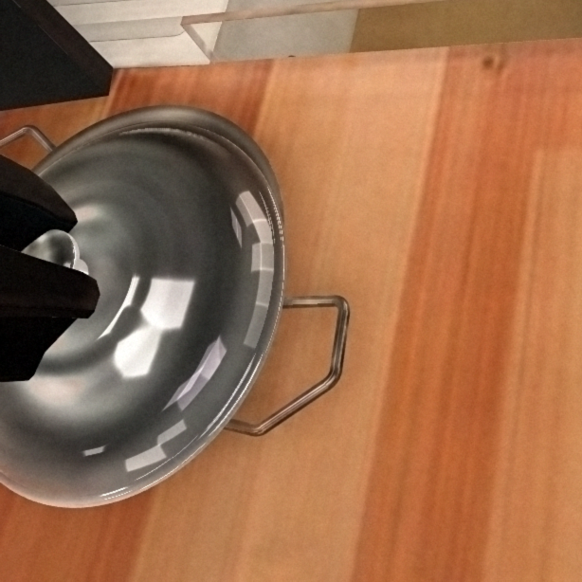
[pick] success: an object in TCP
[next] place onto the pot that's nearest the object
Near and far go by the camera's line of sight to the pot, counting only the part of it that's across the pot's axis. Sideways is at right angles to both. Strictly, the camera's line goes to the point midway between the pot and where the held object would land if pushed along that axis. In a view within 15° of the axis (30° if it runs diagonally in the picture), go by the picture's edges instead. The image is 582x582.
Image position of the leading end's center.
[110, 298]
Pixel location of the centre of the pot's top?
[114, 260]
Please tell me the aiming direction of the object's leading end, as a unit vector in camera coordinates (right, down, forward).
[0.37, 0.39, 0.84]
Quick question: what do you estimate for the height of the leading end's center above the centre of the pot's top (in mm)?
12.8
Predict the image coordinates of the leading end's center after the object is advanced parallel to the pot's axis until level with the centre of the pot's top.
[140, 316]
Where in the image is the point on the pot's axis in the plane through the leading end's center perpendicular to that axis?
[83, 240]
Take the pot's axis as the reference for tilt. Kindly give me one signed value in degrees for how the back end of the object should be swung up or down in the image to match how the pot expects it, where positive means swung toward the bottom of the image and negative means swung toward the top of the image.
-3°
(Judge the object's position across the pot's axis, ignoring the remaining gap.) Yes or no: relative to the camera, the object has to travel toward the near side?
No
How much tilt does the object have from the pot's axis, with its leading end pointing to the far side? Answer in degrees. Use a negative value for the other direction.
-1
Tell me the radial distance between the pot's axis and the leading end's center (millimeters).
19.3
